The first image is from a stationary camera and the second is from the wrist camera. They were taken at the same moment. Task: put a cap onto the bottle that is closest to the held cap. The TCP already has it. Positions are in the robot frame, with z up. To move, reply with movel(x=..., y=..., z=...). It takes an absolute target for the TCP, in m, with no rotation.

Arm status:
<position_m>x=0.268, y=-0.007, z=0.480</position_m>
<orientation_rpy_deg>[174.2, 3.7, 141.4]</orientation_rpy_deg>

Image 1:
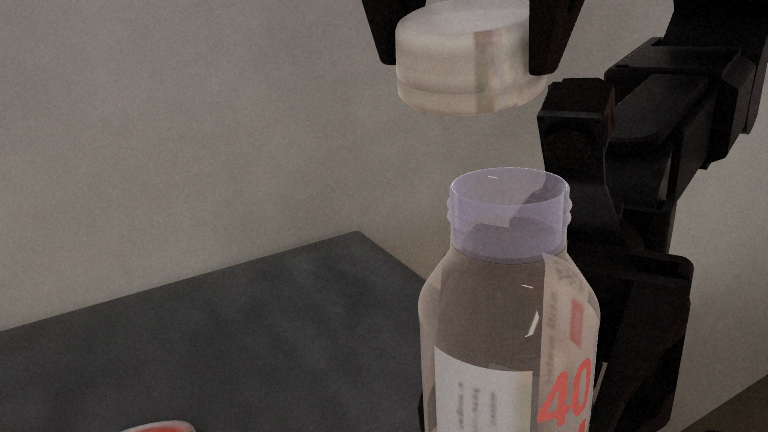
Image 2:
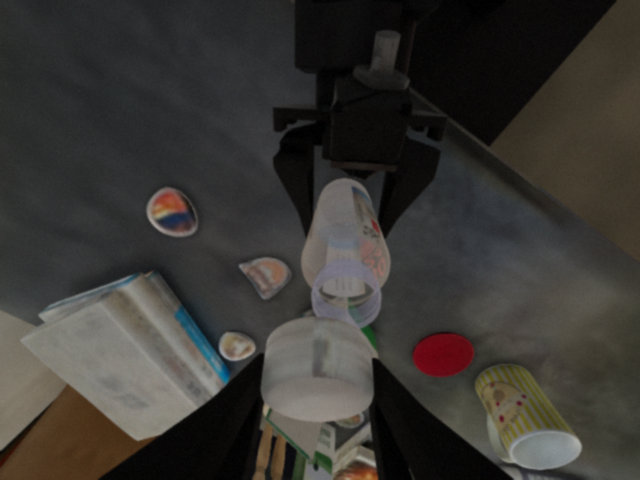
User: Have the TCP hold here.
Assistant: movel(x=0.268, y=-0.007, z=0.480)
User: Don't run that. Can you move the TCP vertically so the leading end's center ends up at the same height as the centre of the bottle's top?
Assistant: movel(x=0.268, y=-0.007, z=0.451)
